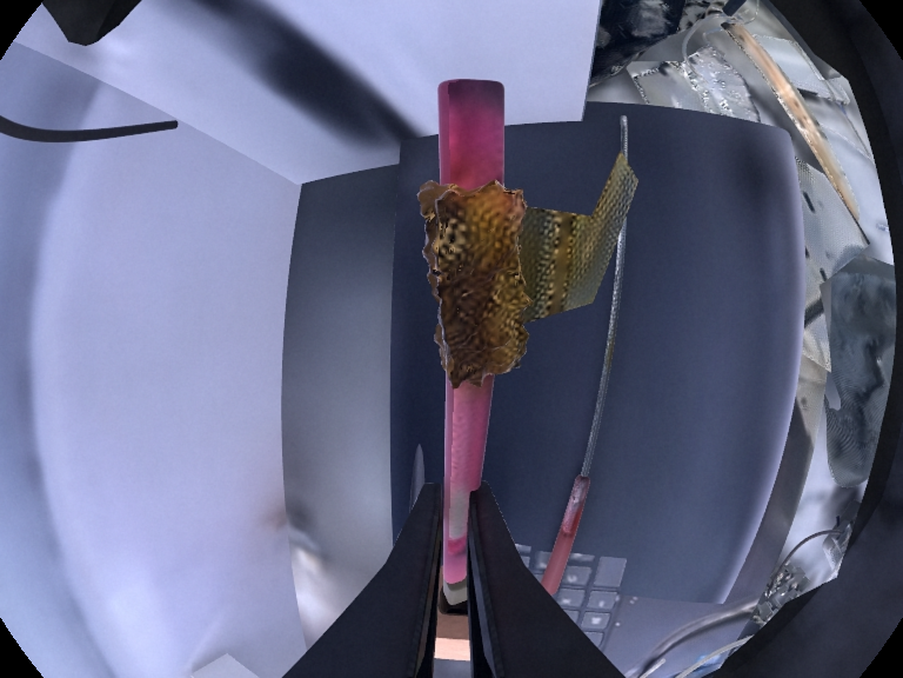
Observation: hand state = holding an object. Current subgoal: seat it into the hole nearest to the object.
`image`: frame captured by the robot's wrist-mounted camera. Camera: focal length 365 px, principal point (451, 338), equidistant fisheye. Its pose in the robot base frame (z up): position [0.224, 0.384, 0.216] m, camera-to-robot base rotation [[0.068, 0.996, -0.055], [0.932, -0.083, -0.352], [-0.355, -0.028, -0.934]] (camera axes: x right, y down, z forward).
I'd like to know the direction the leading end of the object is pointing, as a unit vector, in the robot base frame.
[0.81, -0.27, -0.52]
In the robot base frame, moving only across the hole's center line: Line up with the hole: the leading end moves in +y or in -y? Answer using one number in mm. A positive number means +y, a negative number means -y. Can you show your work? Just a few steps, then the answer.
Move right ≈ 0.6 mm, along [0.01, 0.92, -0.38]
Move away from the camera ≈ 0.1 mm, along [-0.52, -0.32, -0.79]
y: 0.6 × 0.92 + 0.1 × -0.32 = 0.5 mm
Answer: +0.5
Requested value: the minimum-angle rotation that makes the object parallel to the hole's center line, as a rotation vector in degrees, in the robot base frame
[1, -4, 4]
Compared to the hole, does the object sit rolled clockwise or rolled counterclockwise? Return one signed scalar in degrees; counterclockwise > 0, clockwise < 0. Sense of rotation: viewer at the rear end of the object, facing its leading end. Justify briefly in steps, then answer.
Across its leading end, its midline runs from (445, 597) to (466, 590)
Matched to the hole, that would run from (445, 592) to (467, 594)
So it's rolled about 27° counterclockwise
Answer: +27
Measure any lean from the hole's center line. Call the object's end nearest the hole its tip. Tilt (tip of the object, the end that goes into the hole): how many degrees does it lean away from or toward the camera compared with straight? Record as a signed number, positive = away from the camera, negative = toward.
5°
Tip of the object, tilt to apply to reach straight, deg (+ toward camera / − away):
5°
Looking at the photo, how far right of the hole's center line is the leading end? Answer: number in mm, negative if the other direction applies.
-0.6
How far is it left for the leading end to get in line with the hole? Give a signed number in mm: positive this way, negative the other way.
-0.6
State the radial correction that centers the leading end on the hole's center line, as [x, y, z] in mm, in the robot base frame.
[-0.1, 0.5, -0.3]
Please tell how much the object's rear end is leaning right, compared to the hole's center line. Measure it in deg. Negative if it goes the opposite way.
+3
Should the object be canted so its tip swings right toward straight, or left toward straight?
Right
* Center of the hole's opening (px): (458, 599)
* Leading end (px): (456, 593)
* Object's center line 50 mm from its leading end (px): (460, 552)
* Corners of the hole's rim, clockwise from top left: (443, 584), (475, 586), (473, 614), (439, 612)
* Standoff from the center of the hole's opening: 8.1 mm
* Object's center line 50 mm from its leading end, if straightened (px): (452, 542)
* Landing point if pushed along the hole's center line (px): (456, 599)
